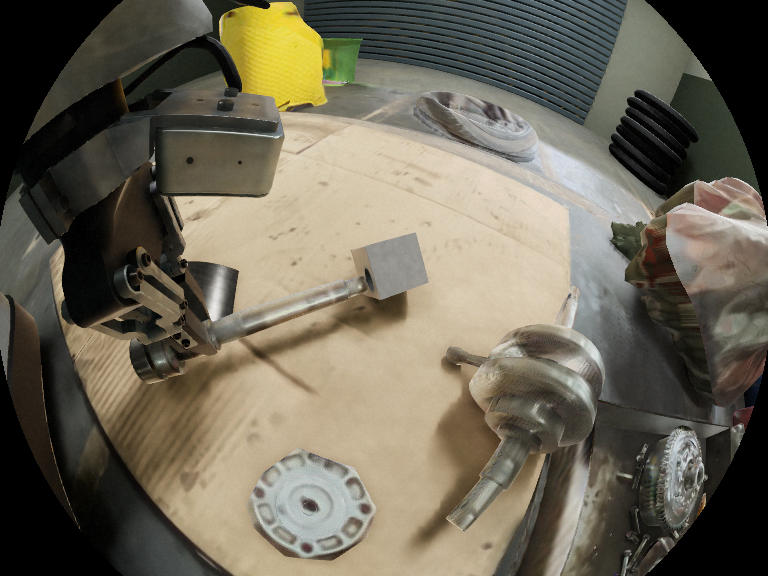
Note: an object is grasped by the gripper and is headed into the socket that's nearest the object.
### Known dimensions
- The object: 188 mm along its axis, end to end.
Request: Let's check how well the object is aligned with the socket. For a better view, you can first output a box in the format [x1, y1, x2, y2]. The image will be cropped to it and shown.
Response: [290, 230, 410, 350]
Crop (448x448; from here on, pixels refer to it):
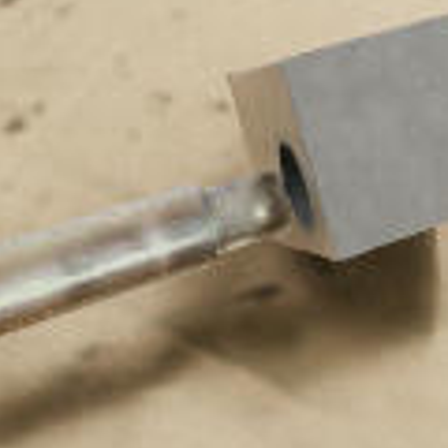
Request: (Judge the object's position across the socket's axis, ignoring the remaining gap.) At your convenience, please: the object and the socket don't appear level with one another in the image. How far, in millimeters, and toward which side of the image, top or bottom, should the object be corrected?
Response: Toward the top, 1.8 mm
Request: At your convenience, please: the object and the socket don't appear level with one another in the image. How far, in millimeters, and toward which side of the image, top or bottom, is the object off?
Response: Toward the bottom, 1.8 mm
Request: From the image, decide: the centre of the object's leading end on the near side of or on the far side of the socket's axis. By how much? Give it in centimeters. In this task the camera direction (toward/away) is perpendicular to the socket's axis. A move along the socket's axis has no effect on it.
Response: Hard to tell from this view: somewhere between 0.20 cm to the near side and 1.00 cm to the far side. A closer look or another angle would help.
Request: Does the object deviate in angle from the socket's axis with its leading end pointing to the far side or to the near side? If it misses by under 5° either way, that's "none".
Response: none
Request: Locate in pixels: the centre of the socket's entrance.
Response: [295, 185]
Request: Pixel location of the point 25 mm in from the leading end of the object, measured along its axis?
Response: [163, 237]
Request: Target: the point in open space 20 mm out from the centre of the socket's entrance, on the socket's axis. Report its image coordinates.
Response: [202, 216]
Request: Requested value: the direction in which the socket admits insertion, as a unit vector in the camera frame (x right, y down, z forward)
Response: [0.89, -0.31, 0.33]
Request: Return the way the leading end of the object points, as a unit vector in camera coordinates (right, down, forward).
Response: [0.89, -0.29, 0.35]
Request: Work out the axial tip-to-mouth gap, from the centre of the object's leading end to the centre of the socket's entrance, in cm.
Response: 0.36
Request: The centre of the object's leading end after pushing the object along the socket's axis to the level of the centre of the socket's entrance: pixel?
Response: [297, 194]
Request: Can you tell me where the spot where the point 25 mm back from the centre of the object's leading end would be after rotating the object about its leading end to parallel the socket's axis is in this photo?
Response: [163, 239]
